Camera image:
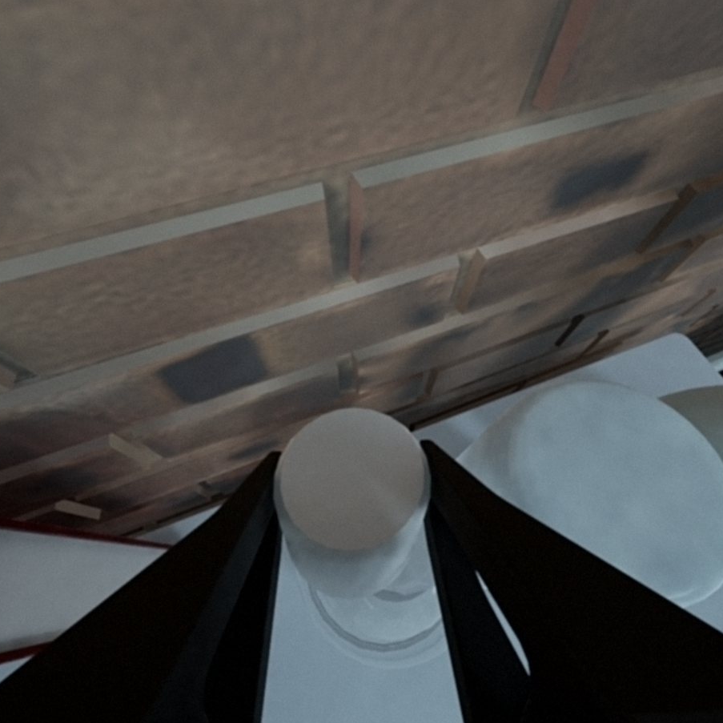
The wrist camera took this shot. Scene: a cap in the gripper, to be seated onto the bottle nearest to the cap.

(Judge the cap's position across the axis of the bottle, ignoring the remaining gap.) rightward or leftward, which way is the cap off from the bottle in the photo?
leftward
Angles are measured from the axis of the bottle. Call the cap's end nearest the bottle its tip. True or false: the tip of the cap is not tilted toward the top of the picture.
True
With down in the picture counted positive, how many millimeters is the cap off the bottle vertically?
-1.9 mm
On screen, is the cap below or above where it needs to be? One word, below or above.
above
